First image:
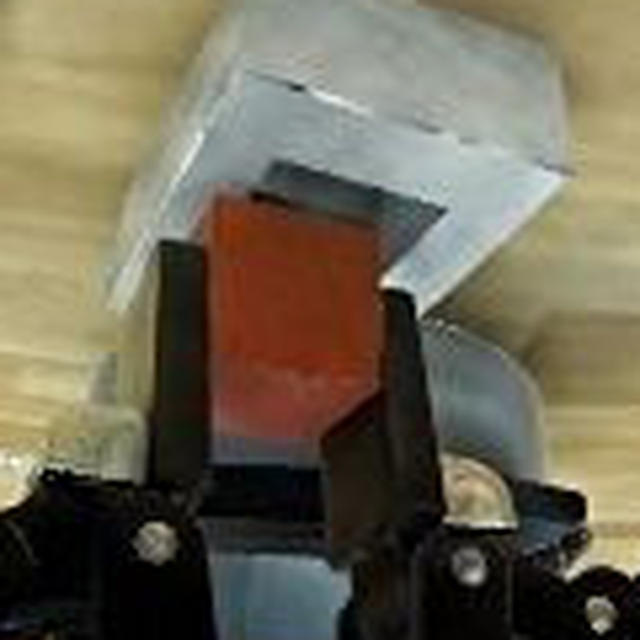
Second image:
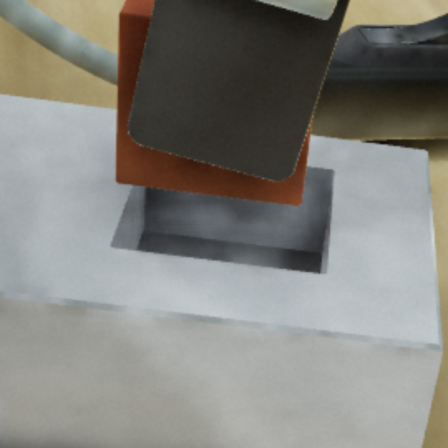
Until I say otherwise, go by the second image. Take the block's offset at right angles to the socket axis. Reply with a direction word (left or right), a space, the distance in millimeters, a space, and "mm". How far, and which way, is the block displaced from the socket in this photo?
left 2 mm
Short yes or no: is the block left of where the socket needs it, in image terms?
Yes
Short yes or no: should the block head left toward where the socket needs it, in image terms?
No
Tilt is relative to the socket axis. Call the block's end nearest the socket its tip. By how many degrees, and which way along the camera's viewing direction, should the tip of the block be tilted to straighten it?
3° toward the camera
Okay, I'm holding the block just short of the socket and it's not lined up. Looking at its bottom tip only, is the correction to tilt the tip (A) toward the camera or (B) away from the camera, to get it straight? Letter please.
A
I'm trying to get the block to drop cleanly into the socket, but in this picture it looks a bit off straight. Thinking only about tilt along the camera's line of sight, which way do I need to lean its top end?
Away from the camera
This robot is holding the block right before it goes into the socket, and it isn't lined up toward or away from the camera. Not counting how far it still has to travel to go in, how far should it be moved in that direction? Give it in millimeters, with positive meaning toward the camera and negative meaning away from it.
+8 mm
